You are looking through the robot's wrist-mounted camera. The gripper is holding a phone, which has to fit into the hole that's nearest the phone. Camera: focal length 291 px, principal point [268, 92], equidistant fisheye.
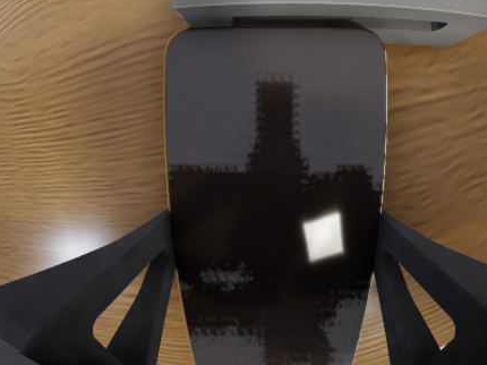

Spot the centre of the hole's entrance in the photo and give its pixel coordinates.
[345, 22]
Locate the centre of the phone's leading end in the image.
[275, 26]
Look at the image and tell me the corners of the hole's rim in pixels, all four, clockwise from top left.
[229, 16], [450, 23], [435, 31], [234, 27]
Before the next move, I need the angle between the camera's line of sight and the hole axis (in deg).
72
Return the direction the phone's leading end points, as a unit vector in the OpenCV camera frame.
[0.00, -1.00, 0.01]
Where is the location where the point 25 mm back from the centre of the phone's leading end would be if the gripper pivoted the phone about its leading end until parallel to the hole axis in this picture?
[276, 102]
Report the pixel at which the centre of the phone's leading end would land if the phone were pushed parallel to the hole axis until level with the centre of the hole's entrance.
[275, 21]
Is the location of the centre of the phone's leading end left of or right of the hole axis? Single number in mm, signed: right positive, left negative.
-23.7
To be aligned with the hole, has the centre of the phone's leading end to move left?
No
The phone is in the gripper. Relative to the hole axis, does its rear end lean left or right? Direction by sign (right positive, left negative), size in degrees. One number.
-1
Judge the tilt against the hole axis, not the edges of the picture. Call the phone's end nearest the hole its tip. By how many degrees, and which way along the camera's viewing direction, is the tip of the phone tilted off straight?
4° toward the camera
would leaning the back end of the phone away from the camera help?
no
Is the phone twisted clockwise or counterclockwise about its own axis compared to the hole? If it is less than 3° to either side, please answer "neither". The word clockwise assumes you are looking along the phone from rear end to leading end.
neither
